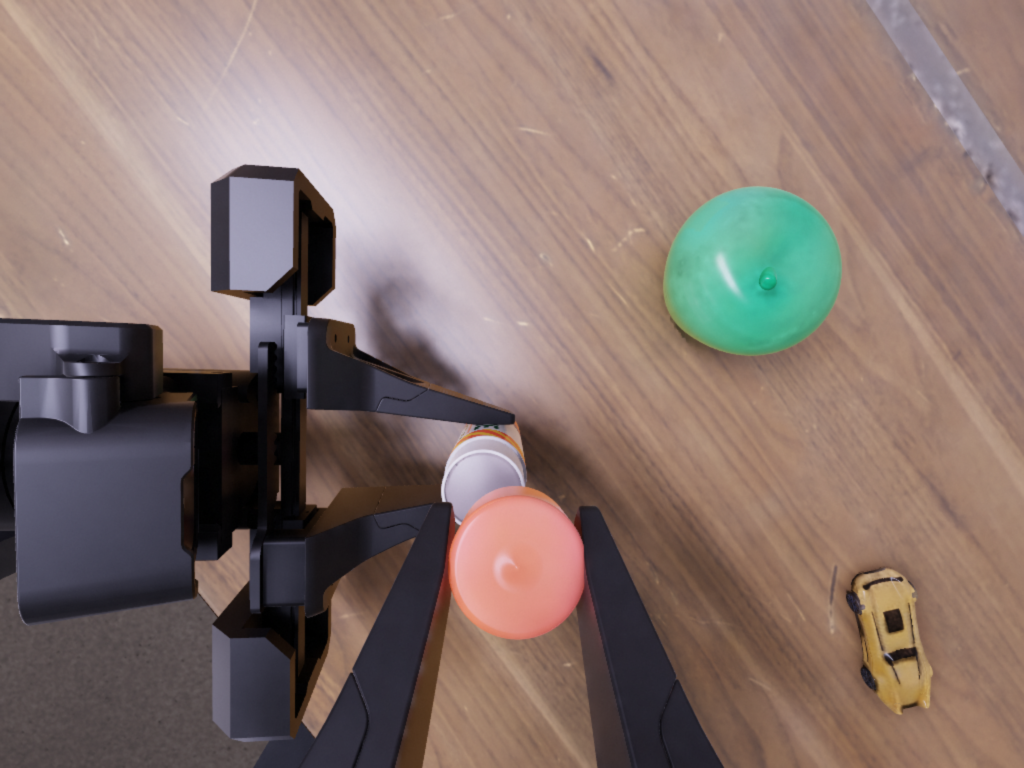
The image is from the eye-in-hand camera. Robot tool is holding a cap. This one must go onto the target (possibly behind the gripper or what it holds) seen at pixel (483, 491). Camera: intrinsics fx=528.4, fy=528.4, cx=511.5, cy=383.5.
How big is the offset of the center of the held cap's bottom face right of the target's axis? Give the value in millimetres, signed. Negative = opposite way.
8.9

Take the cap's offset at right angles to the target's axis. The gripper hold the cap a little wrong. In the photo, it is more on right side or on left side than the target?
Right side

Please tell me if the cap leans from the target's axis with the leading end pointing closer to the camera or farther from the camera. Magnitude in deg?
11 degrees farther

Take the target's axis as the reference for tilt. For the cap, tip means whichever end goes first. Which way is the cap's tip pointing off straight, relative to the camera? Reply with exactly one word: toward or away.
away

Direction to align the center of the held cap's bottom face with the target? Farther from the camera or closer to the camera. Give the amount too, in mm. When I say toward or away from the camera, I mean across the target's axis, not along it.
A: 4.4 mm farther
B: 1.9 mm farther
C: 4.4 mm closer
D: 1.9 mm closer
C

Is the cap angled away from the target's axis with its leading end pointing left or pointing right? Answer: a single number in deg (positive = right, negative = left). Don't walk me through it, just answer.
1
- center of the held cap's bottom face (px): (515, 544)
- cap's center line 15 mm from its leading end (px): (516, 557)
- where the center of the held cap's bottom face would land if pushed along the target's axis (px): (513, 507)
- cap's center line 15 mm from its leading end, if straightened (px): (517, 571)
